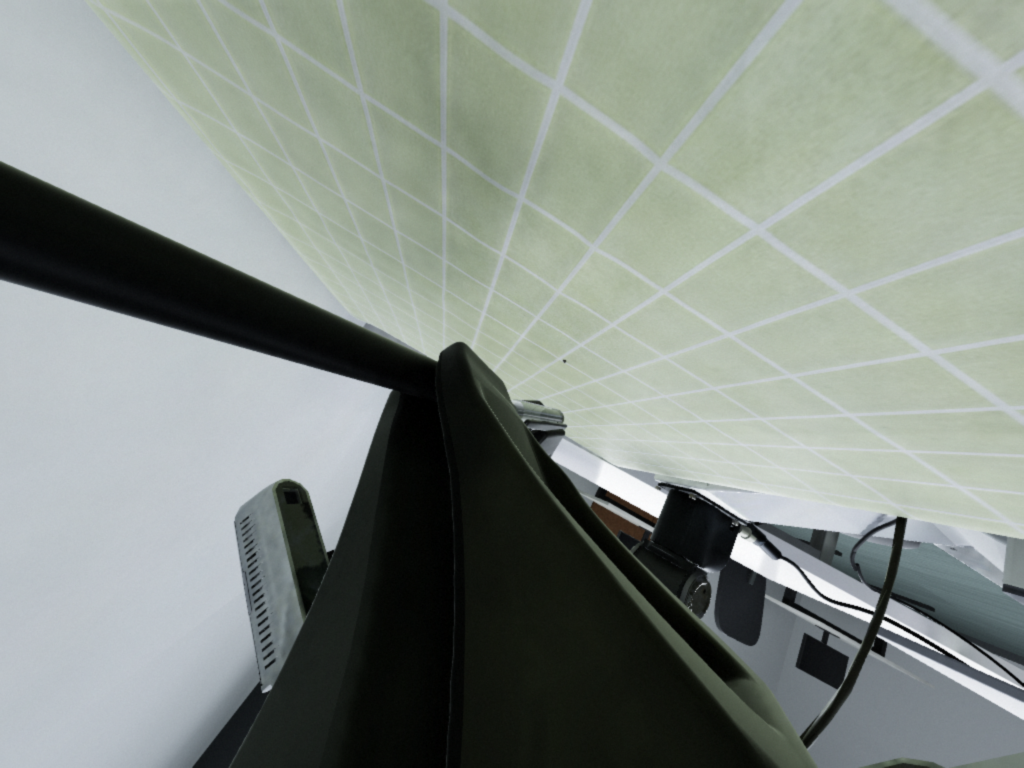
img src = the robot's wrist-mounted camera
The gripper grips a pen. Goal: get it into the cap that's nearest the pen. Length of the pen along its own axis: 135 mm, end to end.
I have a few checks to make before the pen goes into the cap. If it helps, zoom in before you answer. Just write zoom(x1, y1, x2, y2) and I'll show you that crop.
zoom(470, 360, 570, 460)
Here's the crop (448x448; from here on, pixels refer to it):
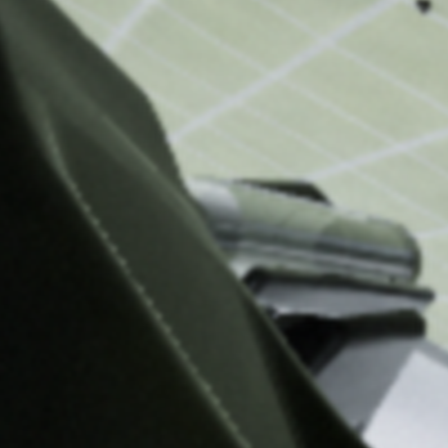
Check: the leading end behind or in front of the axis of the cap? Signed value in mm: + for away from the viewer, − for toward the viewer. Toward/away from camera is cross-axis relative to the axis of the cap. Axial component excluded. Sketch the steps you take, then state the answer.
Leading end at [200, 227], cap at [198, 228]
Gap along the axis ≈ 2.4 mm
Pushed straight in, it lands at [214, 229]
Its miss has a component of 15.7 px toward the viewer
Scale that way ≈ 9.5 px/mm
Offset = 15.7 / 9.5 = 1.7 mm
=> -1.7
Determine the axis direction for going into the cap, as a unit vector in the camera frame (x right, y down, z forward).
[0.51, 0.16, 0.84]
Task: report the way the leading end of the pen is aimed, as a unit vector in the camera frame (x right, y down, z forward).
[0.35, 0.20, 0.92]
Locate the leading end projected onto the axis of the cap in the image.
[184, 226]
